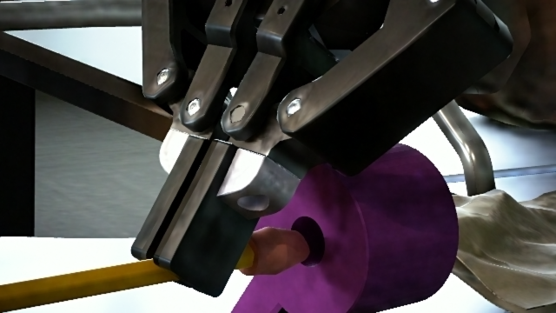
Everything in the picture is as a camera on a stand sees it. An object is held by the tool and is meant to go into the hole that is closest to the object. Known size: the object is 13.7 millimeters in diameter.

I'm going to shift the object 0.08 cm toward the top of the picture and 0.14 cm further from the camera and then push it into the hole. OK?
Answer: Yes. It's already straight, so go ahead.
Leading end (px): (304, 244)
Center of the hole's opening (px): (307, 241)
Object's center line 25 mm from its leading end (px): (237, 256)
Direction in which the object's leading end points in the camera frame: [0.74, -0.10, 0.66]
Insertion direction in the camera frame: [0.74, -0.12, 0.66]
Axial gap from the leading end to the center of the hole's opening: 0.27 cm
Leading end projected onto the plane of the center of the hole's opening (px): (310, 243)
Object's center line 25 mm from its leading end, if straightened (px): (237, 258)
